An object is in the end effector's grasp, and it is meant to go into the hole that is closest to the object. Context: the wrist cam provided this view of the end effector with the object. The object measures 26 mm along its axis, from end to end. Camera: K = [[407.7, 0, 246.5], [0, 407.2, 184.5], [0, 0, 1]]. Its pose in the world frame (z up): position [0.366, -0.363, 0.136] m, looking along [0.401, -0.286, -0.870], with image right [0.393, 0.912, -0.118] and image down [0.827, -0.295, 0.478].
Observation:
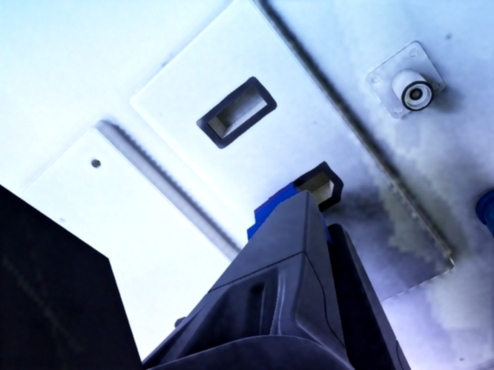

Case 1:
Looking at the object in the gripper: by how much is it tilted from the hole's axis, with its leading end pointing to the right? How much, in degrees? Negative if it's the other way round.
-10
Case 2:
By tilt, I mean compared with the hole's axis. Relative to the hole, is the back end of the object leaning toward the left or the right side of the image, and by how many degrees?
Toward the right side, 10 degrees
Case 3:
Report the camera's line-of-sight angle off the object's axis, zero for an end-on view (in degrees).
36
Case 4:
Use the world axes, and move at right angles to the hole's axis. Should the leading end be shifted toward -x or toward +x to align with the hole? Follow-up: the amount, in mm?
2.3 mm +x
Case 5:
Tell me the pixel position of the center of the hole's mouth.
[309, 196]
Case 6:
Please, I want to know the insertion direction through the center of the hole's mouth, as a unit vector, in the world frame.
[0.00, 0.00, -1.00]
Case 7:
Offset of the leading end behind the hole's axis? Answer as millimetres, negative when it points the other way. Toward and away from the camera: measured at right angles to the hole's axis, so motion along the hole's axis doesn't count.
1.4
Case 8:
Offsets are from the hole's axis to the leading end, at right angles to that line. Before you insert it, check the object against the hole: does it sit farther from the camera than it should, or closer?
Farther
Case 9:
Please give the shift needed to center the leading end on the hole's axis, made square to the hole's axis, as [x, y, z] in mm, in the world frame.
[2.3, 9.5, 0.0]
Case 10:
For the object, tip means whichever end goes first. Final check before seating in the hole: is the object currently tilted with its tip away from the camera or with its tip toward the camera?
It is tilted with its tip 4° toward the camera.
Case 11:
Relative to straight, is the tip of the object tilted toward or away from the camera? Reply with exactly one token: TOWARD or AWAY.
TOWARD
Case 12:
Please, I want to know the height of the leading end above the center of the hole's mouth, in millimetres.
3.1
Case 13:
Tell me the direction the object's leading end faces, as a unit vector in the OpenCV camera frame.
[-0.06, -0.54, 0.84]
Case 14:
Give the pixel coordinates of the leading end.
[280, 203]
